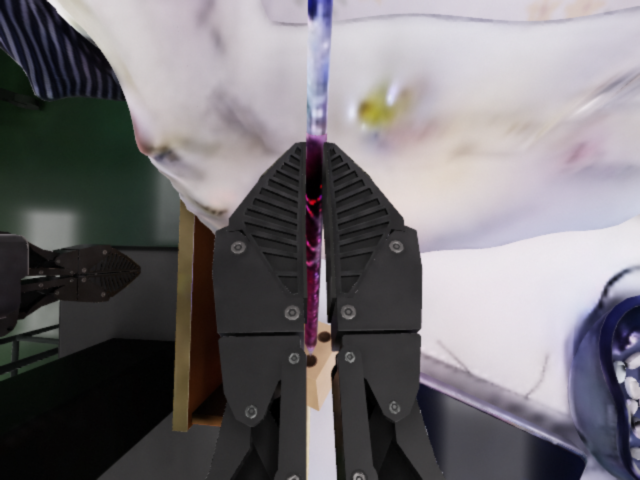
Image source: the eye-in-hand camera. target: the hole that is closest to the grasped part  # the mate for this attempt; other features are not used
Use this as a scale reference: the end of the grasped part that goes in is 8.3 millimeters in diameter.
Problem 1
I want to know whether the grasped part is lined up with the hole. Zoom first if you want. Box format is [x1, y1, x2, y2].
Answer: [240, 300, 340, 400]
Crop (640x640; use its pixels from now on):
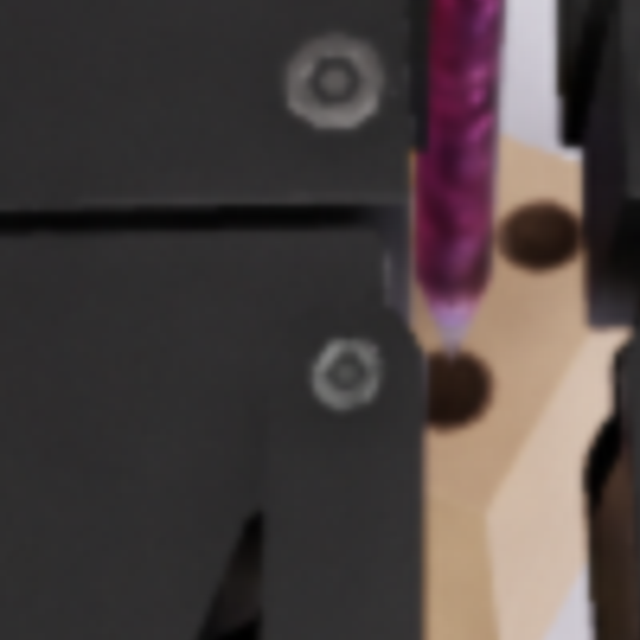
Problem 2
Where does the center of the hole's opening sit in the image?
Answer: [446, 389]
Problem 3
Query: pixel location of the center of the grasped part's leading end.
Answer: [451, 355]
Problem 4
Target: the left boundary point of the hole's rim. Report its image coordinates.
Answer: [404, 395]
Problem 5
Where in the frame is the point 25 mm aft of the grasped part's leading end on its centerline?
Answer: [455, 206]
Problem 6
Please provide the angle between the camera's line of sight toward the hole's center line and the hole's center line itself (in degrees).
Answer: 36
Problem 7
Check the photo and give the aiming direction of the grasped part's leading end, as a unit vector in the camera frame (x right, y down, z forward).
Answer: [-0.03, 0.80, 0.60]
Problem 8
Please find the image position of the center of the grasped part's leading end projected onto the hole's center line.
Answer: [444, 377]
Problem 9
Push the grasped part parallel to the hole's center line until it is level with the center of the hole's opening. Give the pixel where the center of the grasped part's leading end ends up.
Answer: [453, 367]
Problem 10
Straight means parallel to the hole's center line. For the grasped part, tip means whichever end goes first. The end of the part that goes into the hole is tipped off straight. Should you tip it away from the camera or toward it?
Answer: toward
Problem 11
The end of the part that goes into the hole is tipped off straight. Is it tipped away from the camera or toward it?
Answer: away
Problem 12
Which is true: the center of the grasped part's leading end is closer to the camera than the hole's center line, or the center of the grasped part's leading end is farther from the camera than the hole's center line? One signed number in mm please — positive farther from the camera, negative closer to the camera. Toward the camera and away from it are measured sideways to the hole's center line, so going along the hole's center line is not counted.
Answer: 2.5
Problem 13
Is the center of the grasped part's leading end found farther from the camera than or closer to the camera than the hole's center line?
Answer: Farther
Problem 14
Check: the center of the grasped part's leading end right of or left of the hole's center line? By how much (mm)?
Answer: 1.0 mm right
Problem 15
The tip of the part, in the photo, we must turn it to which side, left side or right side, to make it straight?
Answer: right
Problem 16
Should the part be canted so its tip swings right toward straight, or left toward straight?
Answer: Right
